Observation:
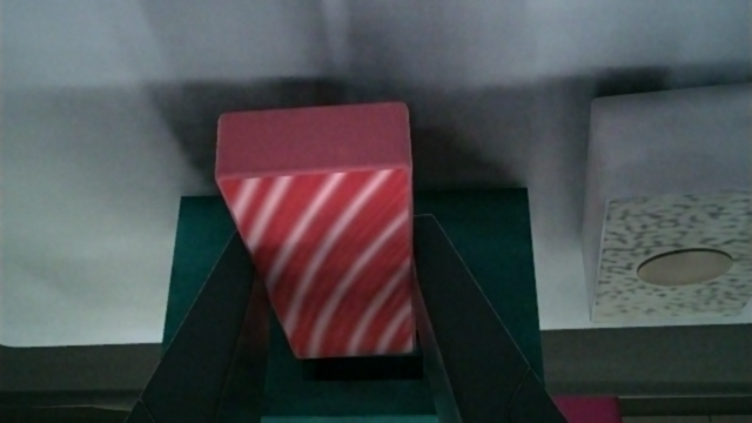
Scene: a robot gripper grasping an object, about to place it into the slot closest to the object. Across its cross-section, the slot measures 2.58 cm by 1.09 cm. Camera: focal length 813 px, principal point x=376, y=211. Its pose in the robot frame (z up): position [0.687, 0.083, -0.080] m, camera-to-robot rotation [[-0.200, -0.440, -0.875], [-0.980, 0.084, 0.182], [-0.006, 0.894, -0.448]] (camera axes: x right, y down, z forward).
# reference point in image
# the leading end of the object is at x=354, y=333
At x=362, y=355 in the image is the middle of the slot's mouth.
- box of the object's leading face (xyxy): [295, 307, 416, 360]
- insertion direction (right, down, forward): [0.07, 0.45, 0.89]
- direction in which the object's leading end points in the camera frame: [0.05, 0.47, 0.88]
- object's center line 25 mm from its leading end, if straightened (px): x=342, y=290
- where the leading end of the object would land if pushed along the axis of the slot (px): x=357, y=341

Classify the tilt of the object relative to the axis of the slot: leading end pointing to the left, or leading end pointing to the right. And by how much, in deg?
1.2° left

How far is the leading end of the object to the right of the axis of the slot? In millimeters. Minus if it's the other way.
-0.4

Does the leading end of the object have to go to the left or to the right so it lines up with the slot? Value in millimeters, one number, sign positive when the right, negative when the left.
0.4

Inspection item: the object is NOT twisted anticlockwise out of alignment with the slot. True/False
False

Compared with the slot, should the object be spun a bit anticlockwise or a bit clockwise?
clockwise

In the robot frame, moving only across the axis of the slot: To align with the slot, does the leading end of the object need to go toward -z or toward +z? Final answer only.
+z

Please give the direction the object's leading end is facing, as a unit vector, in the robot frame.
[-0.99, 0.15, 0.02]

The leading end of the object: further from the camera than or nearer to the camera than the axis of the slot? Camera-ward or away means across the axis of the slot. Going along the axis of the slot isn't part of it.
further

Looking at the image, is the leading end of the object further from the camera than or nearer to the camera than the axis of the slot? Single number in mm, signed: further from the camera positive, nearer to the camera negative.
3.2

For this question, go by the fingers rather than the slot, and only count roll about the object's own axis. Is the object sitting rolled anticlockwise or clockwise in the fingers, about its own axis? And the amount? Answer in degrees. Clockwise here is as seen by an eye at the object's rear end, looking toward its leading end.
1.3° clockwise

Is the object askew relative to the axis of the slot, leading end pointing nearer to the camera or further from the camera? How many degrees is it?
0.9° nearer

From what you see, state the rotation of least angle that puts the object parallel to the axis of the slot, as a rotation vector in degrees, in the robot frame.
[0, -1, 1]
